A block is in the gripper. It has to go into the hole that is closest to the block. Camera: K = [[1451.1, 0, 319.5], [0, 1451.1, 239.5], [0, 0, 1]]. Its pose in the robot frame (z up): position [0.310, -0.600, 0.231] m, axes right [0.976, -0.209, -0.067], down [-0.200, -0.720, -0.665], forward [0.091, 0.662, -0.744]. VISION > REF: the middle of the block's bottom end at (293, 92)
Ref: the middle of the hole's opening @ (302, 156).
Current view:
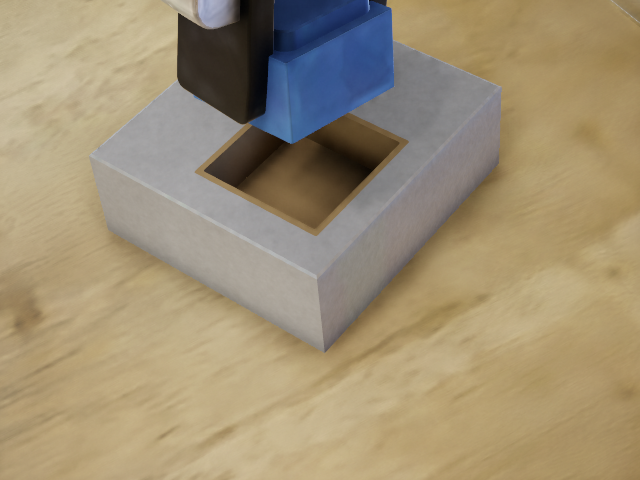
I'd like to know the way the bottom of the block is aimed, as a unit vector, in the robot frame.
[-0.05, -0.22, -0.97]
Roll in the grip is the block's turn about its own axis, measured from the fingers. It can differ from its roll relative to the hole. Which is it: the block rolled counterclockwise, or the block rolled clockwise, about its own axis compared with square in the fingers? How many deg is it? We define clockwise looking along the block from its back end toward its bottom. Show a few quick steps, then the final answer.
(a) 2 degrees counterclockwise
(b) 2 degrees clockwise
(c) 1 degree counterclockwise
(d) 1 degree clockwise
Across its bottom, its midline runs from (240, 120) to (343, 65)
Square in the fingers, that would run from (242, 121) to (342, 64)
So it's rolled about 2° clockwise
Answer: b
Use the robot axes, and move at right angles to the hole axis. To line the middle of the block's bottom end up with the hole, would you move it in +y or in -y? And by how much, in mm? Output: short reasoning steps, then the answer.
Move right ≈ 0.3 mm, along [0.99, -0.13, 0.00]
Move away from the camera ≈ 5.2 mm, along [0.13, 0.99, 0.00]
y: 0.3 × -0.13 + 5.2 × 0.99 = 5.1 mm
Answer: +y, 5.1 mm
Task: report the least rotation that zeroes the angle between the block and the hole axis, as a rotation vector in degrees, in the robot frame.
[13, -3, 0]
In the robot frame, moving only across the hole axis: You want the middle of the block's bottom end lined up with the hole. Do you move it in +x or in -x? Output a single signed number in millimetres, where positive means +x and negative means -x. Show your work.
Move right ≈ 0.3 mm, along [0.99, -0.13, 0.00]
Move away from the camera ≈ 5.2 mm, along [0.13, 0.99, 0.00]
x: 0.3 × 0.99 + 5.2 × 0.13 = 1.0 mm
Answer: +1.0
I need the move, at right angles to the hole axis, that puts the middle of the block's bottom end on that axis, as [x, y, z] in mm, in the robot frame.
[0.9, 5.1, 0.0]
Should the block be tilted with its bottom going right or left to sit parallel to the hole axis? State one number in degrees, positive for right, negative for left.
+1
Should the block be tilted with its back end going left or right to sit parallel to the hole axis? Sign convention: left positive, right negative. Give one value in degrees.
+1
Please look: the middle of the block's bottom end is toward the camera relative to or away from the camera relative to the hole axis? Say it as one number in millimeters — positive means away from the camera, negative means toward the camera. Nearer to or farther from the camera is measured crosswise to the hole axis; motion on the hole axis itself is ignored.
-5.2
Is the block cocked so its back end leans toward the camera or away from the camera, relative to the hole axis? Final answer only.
Away
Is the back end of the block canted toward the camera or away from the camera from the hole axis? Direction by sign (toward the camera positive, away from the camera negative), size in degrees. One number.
-13
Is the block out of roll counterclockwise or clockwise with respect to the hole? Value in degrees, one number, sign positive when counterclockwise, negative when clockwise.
-7
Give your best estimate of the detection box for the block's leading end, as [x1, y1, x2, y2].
[192, 44, 395, 144]
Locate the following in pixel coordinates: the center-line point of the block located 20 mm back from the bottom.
(287, 9)
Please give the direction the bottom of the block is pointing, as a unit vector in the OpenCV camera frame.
[0.06, 0.82, 0.57]
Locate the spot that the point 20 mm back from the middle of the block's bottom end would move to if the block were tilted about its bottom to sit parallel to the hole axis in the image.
(286, 21)
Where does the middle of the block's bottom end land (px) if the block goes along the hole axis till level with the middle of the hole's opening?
(302, 172)
